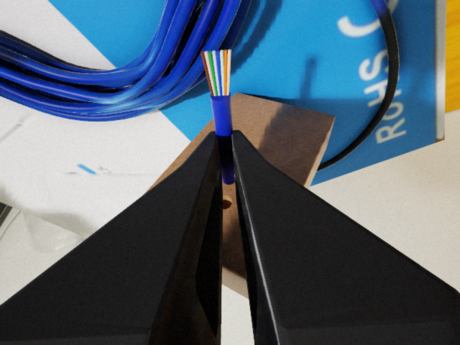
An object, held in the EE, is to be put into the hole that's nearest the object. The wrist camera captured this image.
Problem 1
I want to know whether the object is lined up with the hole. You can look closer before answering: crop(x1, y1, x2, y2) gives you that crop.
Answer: crop(160, 100, 290, 230)
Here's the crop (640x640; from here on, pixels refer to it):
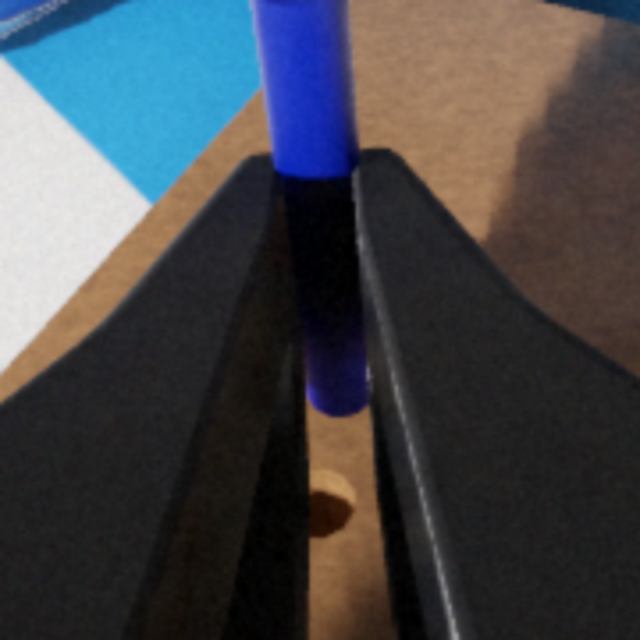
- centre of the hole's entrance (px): (313, 503)
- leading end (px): (341, 388)
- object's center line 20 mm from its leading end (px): (324, 229)
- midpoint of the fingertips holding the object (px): (325, 218)
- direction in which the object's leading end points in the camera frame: [0.06, 0.61, 0.79]
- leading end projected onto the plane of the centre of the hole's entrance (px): (354, 483)
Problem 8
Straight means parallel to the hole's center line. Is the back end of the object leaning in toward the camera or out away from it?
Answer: toward
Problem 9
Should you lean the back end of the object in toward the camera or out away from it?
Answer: away
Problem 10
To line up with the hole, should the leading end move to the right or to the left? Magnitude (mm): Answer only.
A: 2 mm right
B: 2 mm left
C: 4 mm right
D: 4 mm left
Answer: D
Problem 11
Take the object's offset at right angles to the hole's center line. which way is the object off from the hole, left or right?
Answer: right
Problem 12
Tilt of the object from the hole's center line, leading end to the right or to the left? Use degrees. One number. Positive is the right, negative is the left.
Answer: -1
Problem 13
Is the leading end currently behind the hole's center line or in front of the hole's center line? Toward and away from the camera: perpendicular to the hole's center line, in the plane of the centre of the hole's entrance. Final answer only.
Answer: behind
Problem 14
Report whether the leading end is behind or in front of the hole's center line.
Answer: behind
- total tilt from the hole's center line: 3 degrees
